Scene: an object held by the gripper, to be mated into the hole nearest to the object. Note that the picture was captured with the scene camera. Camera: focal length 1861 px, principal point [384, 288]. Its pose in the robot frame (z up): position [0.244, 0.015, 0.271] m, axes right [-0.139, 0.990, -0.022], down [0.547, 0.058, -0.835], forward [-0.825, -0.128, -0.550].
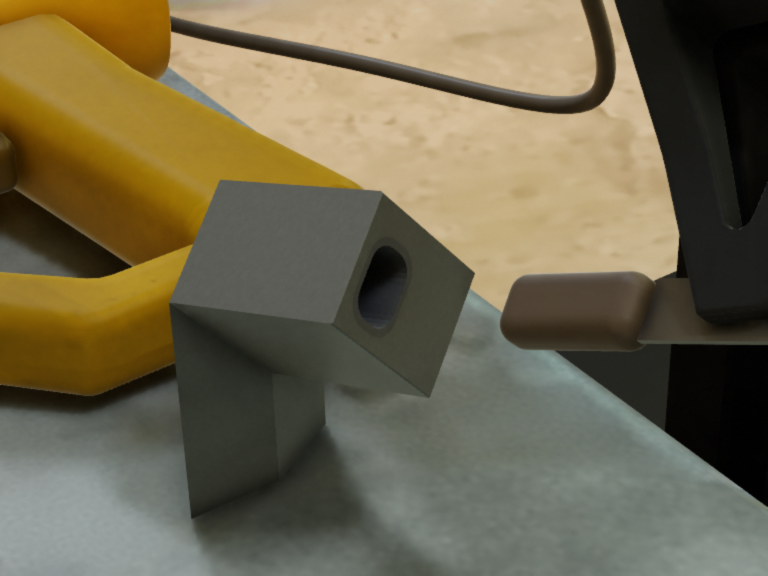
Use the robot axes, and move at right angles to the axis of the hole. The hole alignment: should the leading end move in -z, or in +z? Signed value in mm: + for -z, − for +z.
-3
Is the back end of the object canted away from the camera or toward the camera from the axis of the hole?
Toward
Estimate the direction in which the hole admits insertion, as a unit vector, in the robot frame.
[-0.46, -0.85, -0.26]
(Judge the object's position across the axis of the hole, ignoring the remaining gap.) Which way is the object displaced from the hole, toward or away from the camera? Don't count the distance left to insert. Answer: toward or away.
away
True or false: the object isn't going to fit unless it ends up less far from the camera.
True
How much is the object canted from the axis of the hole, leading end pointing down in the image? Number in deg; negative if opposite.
5
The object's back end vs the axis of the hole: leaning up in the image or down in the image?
Up
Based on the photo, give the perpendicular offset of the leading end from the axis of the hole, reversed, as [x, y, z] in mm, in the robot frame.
[1.5, -1.9, 3.4]
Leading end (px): [514, 311]
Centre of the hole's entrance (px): [382, 287]
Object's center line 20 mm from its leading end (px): [593, 311]
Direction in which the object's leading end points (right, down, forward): [-0.66, 0.01, 0.75]
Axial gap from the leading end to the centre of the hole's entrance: 29 mm
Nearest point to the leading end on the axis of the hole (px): [503, 300]
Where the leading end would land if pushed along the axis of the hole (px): [393, 297]
